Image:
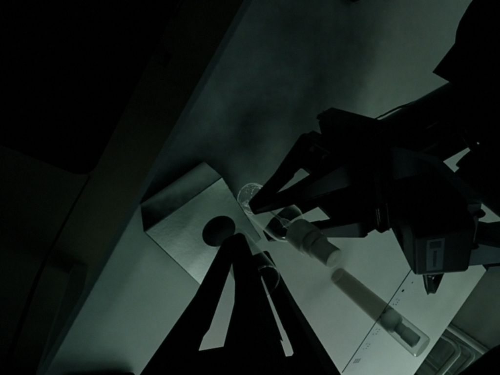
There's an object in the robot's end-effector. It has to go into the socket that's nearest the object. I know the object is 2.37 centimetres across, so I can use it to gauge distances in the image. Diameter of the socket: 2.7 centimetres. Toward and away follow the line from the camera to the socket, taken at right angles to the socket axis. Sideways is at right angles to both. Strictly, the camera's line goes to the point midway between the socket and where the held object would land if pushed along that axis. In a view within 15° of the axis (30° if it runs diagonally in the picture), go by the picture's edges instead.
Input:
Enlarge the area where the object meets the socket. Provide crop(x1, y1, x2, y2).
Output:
crop(180, 160, 280, 260)
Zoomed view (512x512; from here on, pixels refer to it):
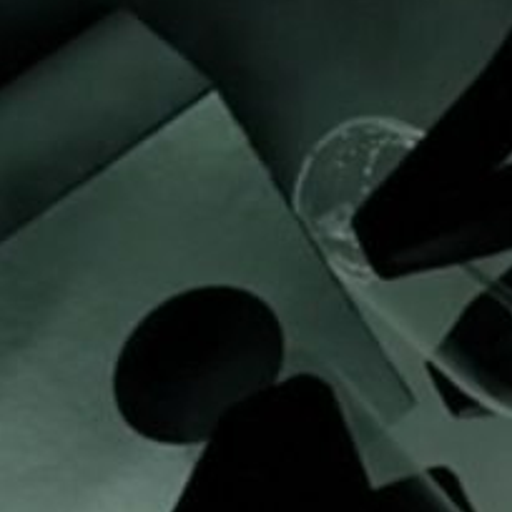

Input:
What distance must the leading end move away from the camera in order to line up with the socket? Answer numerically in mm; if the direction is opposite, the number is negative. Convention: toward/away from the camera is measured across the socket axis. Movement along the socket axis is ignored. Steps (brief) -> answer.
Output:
Leading end at (270, 429), socket at (201, 367)
Gap along the axis ≈ 24.2 mm
Pushed straight in, it lands at (207, 342)
Its miss has a component of 16.5 px closer to the camera
Scale that way ≈ 5.35 px/mm
Offset = 16.5 / 5.35 = 3.1 mm
Final answer: 3.1
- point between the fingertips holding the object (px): (346, 452)
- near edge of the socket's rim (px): (158, 305)
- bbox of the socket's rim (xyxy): [114, 285, 283, 444]
